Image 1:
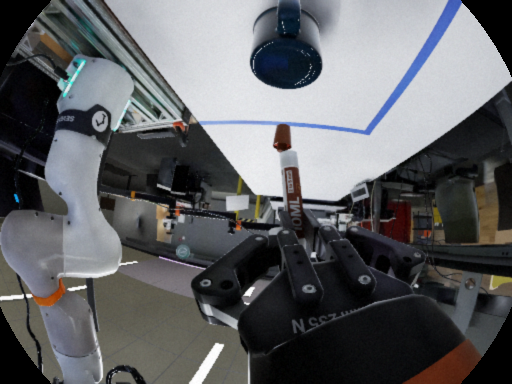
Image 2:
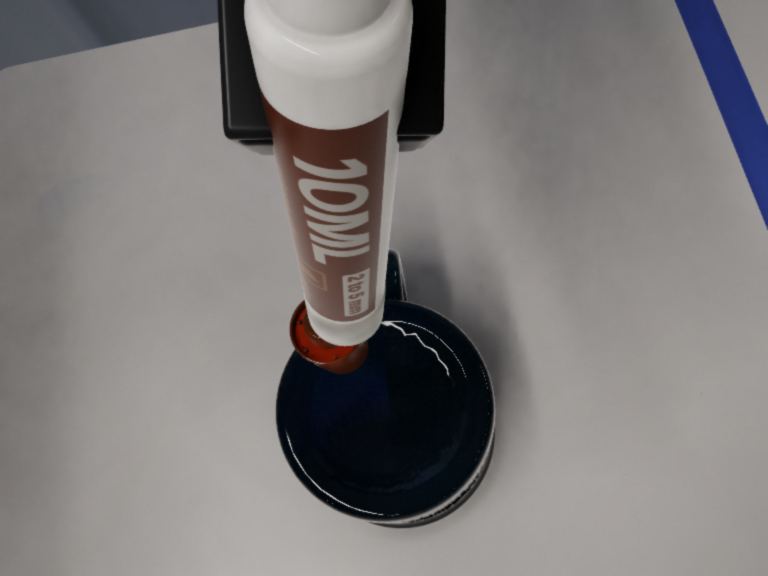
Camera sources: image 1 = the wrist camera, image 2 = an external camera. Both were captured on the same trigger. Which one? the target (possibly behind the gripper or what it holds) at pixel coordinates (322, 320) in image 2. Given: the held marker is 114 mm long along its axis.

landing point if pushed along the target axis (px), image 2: x=347, y=313
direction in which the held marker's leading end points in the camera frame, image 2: [-0.04, 0.38, 0.92]
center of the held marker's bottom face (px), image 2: x=345, y=310
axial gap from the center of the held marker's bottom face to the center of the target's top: 2.3 mm
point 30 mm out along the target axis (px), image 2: x=290, y=277
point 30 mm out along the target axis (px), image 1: x=279, y=180

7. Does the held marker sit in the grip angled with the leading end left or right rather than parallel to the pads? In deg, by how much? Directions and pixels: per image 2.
0.2° left

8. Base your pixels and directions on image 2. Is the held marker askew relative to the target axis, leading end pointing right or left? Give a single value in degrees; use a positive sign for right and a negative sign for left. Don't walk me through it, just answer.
-8.5

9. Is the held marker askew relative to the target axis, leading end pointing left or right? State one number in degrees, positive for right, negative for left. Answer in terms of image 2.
-8.5
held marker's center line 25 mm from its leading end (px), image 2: x=343, y=267

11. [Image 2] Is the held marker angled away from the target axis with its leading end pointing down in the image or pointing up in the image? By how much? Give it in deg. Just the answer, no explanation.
2.8° down

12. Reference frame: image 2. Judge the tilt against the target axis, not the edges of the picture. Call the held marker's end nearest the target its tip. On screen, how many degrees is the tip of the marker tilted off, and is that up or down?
2.8°, down
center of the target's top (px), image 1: x=281, y=151

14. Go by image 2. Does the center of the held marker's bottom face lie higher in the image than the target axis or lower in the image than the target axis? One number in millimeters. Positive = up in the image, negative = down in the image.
1.6

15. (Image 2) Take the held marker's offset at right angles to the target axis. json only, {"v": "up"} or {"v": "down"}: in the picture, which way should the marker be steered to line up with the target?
{"v": "down"}
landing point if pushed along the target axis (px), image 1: x=288, y=151
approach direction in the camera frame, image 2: [0.11, 0.33, 0.94]

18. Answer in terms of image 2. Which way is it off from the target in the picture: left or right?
Right
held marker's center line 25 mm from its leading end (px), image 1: x=290, y=178
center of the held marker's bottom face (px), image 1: x=288, y=153

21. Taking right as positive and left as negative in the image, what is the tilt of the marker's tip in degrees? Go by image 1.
-8.8°

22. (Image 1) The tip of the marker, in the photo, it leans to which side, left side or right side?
left
